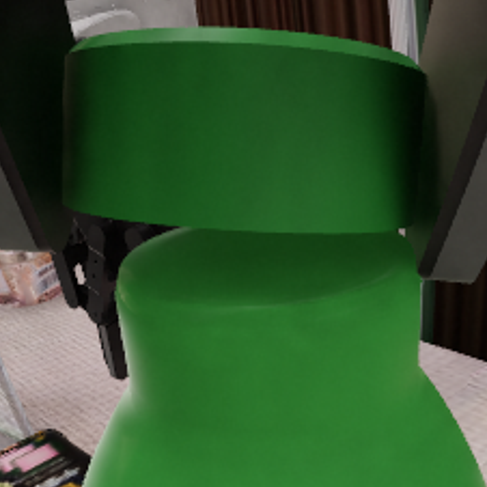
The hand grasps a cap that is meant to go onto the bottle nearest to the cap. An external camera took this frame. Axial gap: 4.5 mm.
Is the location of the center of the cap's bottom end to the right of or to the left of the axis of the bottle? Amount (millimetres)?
Left, 2.6 mm
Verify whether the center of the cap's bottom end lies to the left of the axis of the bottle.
Yes
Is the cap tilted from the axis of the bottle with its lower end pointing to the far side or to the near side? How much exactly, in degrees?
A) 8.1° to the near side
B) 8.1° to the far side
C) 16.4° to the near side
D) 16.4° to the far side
A
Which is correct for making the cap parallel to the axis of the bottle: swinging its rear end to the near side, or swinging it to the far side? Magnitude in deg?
Near side, 8.1°
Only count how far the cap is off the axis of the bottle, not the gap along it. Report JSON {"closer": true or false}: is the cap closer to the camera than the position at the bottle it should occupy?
{"closer": false}
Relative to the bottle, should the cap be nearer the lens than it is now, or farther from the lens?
Nearer
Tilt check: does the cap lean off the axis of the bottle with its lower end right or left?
Left
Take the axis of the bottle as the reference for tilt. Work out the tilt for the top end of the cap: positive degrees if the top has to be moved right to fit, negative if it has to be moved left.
-8.1°
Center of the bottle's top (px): (265, 251)
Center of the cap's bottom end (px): (238, 203)
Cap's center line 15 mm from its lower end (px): (245, 72)
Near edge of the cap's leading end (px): (241, 230)
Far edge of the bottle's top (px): (260, 211)
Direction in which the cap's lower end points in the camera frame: [-0.04, 0.95, 0.31]
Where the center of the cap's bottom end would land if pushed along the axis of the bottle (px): (241, 240)
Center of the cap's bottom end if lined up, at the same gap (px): (262, 212)
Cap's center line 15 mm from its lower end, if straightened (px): (225, 73)
